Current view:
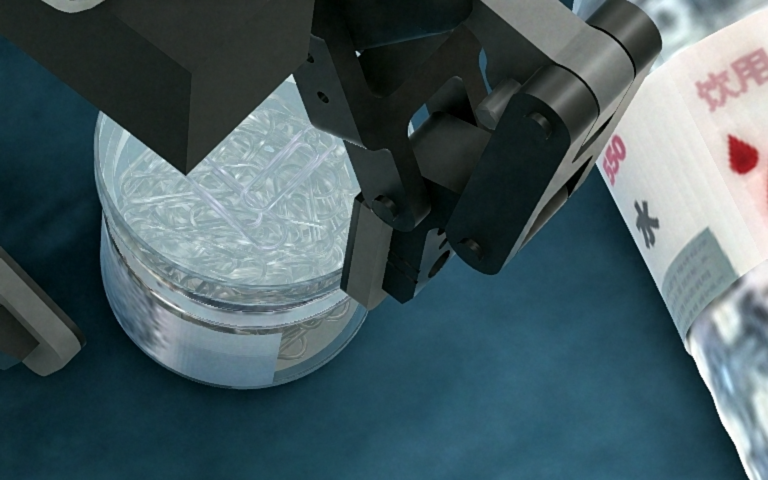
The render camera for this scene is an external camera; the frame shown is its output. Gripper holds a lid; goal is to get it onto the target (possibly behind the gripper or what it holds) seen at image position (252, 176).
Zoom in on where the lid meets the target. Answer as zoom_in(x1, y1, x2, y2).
zoom_in(40, 0, 510, 470)
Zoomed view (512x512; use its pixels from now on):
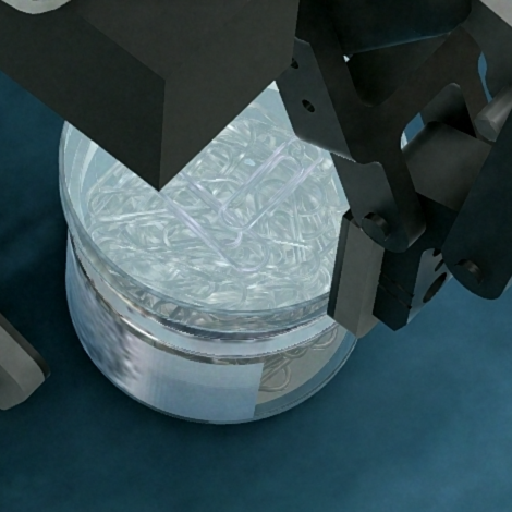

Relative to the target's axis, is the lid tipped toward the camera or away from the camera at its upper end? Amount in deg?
Away, 6 deg

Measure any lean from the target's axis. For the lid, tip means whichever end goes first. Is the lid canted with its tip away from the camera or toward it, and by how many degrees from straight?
Tip toward the camera, 6°
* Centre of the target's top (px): (231, 192)
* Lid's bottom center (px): (233, 183)
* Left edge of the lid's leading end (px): (61, 157)
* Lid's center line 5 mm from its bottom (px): (235, 168)
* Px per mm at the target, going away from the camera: 5.0
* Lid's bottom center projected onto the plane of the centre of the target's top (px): (231, 192)
